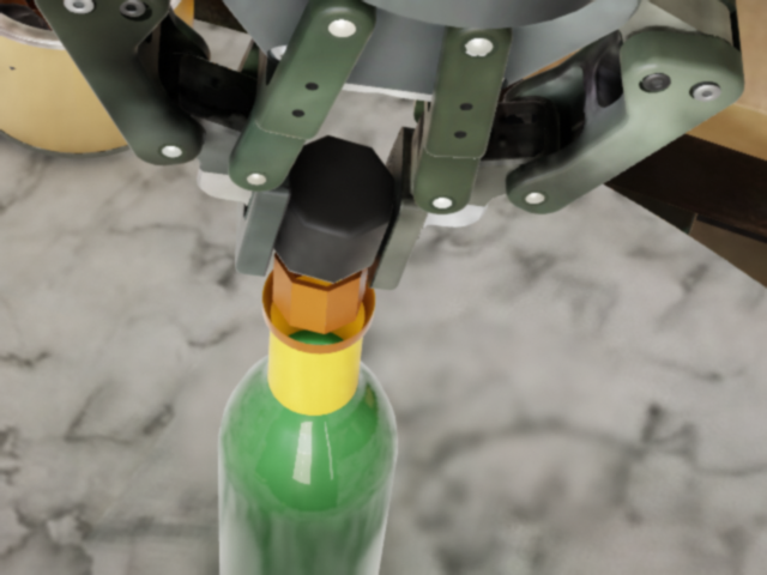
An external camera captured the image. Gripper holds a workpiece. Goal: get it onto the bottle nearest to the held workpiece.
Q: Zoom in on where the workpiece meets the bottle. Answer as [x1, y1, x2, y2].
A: [210, 130, 400, 320]
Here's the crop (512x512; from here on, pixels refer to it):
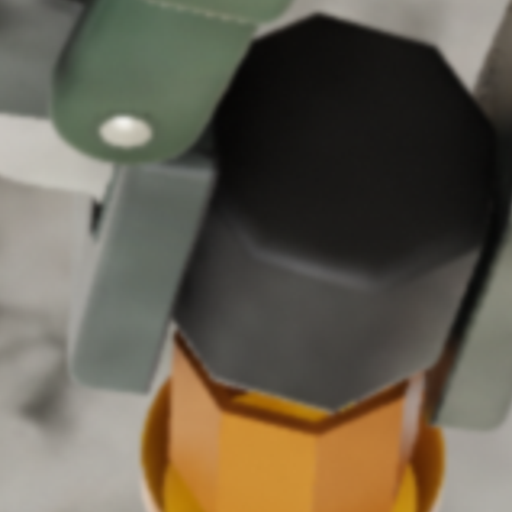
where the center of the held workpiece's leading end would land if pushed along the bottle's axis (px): (298, 325)
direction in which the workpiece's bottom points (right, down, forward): [-0.21, 0.50, 0.84]
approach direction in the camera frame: [-0.07, 0.56, 0.83]
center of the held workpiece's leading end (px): (301, 282)
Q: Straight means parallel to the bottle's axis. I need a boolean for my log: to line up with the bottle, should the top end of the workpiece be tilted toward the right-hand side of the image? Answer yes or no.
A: no
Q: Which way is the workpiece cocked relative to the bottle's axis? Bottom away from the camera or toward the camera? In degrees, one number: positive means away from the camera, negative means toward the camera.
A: 3
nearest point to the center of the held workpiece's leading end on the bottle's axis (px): (305, 285)
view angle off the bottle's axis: 35 degrees
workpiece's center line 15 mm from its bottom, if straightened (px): (308, 175)
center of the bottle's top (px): (302, 328)
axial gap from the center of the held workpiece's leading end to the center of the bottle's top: 6 mm
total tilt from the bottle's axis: 9 degrees
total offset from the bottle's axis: 0 mm
